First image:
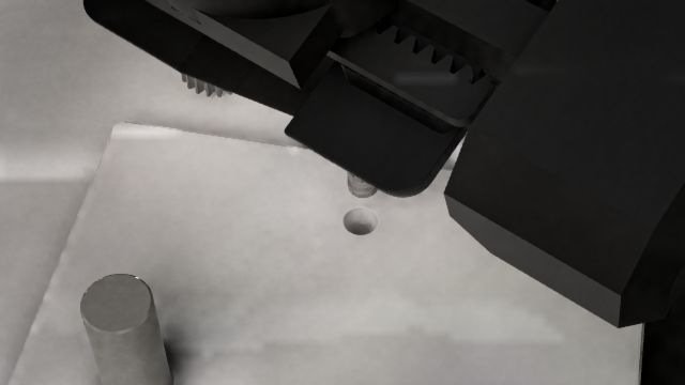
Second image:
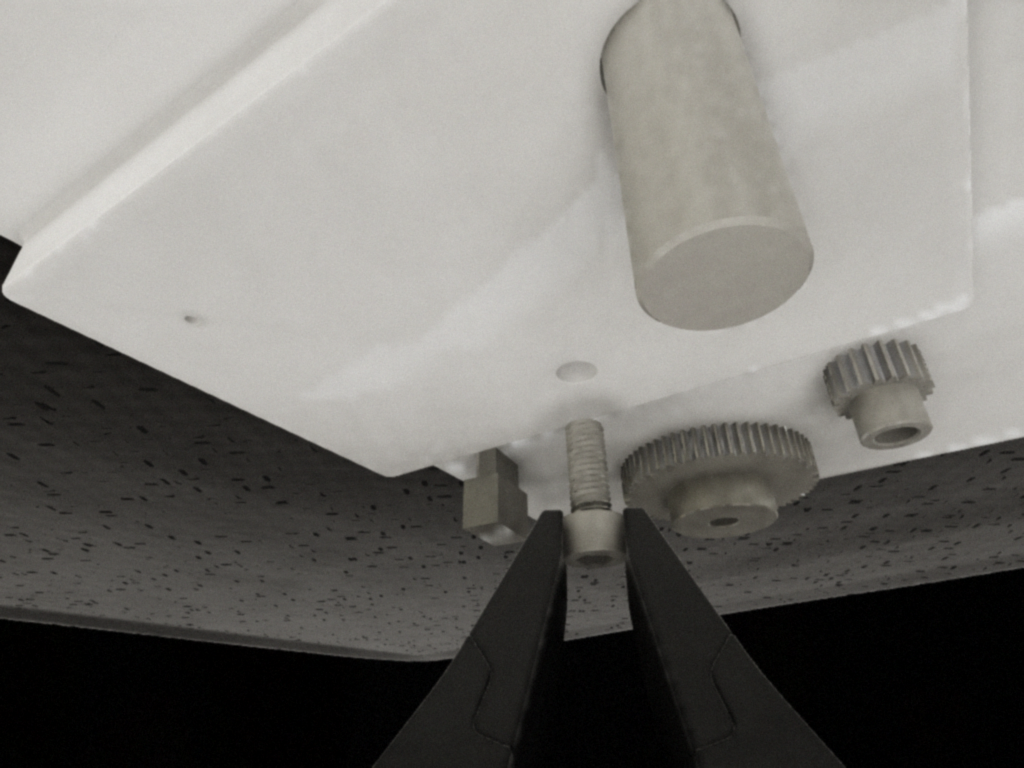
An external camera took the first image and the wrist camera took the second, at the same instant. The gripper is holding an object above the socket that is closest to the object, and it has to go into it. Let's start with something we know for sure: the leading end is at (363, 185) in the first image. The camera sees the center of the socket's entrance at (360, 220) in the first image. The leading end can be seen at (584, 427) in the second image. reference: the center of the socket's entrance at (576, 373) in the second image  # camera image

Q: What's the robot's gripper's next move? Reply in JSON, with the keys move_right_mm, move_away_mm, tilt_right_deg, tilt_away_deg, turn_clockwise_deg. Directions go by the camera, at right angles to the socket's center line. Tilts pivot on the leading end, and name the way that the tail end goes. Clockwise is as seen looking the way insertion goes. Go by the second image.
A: {"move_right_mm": -0.6, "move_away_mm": -2.0, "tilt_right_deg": 0, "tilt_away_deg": 0, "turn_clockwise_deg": 0}
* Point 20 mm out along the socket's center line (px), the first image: (360, 173)
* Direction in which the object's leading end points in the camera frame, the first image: [0.01, 0.62, 0.78]
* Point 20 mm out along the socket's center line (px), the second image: (583, 455)
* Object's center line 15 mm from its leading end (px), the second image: (589, 493)
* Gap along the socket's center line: 13 mm
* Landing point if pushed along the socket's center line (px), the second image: (580, 377)
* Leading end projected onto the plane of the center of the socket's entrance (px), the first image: (363, 214)
